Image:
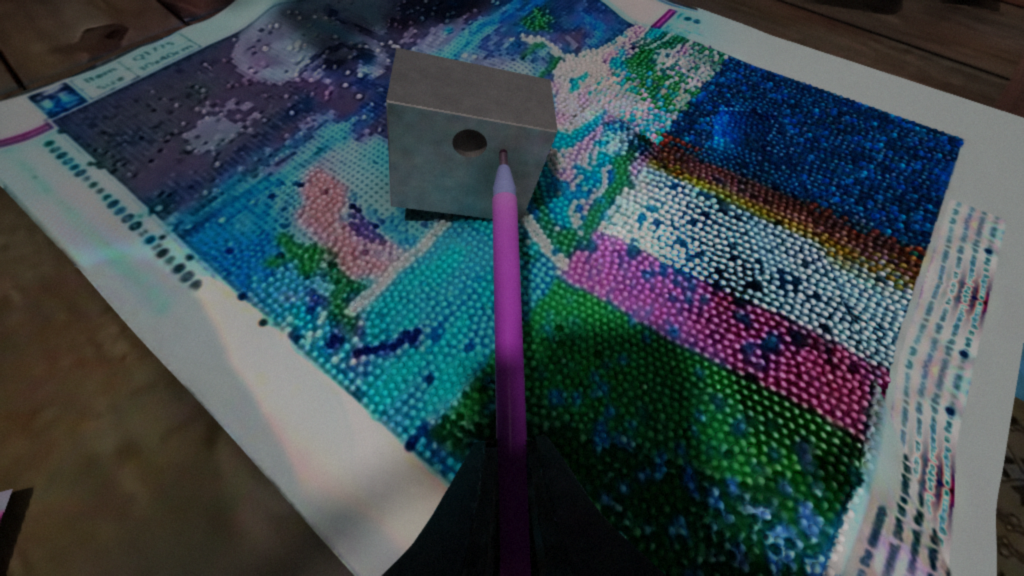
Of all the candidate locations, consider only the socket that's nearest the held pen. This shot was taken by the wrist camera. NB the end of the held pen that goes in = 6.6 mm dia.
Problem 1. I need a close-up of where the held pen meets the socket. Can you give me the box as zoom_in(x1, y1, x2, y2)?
zoom_in(420, 100, 610, 290)
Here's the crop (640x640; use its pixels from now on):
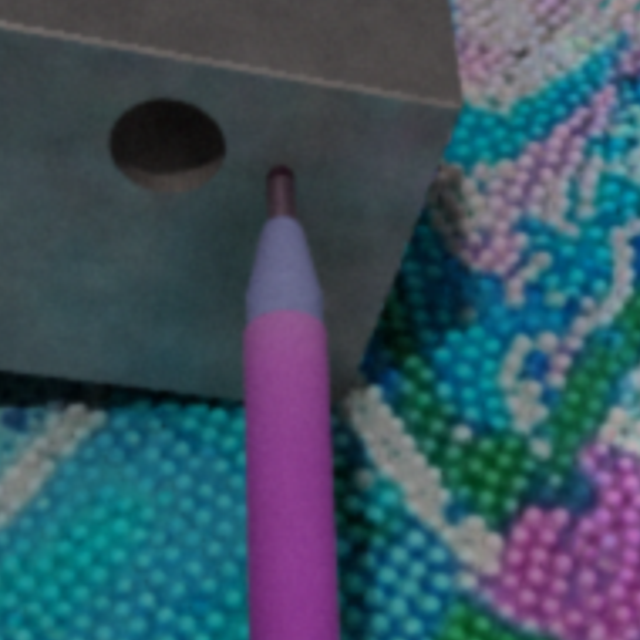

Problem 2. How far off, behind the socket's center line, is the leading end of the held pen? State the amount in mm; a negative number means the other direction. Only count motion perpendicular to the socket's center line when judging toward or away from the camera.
+2.2

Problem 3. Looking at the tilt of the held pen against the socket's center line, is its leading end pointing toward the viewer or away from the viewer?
Toward

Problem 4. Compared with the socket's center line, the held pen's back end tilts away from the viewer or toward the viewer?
Away

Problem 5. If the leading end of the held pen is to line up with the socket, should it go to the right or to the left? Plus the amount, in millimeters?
Left, 10.0 mm
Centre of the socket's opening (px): (167, 147)
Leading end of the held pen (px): (280, 173)
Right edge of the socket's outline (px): (225, 148)
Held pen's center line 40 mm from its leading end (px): (292, 588)
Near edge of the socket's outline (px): (165, 98)
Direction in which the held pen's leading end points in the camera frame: [-0.03, -0.95, 0.33]

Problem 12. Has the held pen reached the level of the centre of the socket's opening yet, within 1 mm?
Yes
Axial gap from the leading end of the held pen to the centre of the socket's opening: 0.5 mm
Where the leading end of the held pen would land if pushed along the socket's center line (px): (280, 169)
